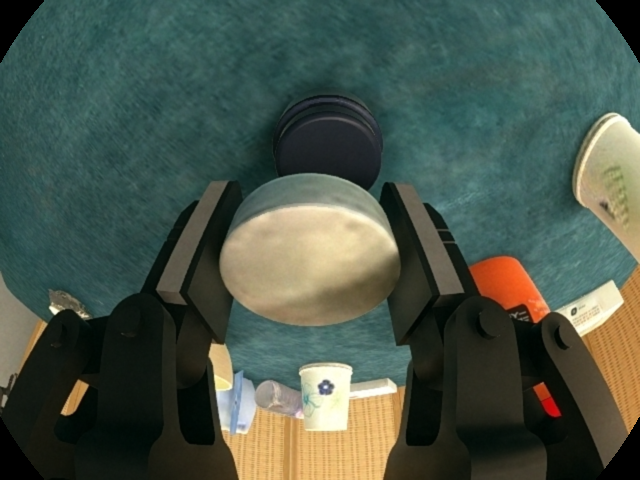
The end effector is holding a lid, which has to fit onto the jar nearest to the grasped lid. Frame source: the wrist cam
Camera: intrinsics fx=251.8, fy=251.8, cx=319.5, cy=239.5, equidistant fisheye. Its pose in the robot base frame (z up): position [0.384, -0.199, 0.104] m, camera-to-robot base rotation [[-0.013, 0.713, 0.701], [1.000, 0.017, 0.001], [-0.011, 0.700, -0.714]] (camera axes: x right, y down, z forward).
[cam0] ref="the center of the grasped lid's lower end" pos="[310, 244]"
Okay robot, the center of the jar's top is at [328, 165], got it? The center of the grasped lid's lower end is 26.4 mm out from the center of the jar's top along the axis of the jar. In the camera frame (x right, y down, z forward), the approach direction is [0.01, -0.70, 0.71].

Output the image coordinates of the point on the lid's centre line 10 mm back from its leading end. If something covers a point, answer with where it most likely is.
[309, 274]
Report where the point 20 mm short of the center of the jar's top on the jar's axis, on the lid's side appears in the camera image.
[329, 203]
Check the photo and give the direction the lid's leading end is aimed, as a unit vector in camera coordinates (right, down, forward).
[-0.02, -0.67, 0.74]
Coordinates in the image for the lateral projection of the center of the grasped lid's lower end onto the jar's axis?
[330, 219]
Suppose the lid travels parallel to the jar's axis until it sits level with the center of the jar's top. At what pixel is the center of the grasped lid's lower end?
[313, 187]
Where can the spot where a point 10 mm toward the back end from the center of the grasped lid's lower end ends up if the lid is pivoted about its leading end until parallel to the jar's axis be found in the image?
[308, 275]
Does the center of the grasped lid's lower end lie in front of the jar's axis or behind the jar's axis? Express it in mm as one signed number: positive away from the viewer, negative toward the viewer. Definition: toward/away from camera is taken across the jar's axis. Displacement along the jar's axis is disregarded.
8.1
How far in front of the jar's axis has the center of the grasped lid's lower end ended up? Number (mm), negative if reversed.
-8.1
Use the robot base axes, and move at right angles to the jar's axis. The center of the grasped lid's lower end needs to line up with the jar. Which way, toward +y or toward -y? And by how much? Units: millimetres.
4.7 mm +y
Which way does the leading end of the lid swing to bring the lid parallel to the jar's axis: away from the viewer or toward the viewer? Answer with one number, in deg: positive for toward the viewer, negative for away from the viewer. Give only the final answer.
3
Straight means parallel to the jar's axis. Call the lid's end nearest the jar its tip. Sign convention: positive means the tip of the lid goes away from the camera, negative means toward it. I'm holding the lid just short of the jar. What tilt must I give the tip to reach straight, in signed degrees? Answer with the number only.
-3
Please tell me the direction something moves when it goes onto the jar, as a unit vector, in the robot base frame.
[0.00, 0.00, -1.00]
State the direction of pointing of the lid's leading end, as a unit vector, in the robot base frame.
[0.05, -0.03, -1.00]
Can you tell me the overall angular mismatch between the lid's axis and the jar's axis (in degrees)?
3
